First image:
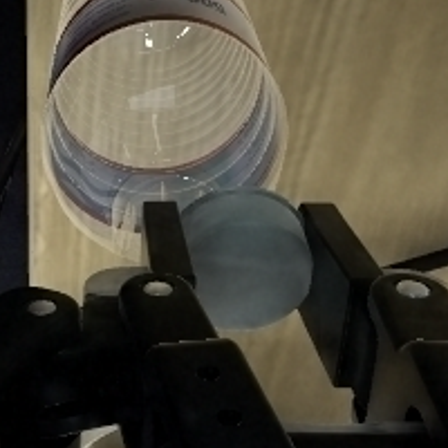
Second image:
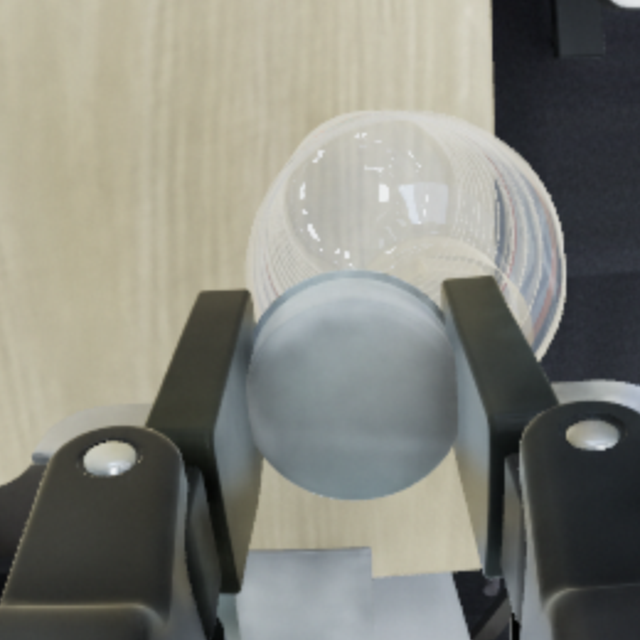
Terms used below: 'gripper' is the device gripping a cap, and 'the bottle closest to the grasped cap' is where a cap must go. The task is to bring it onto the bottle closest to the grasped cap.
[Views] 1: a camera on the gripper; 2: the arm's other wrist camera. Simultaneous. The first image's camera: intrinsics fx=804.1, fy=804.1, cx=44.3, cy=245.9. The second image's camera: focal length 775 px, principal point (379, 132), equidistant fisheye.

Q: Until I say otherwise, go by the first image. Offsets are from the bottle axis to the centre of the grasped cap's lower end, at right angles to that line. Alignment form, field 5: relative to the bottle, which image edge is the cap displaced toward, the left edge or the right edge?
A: Right edge
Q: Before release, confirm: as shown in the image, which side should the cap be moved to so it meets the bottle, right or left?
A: Left
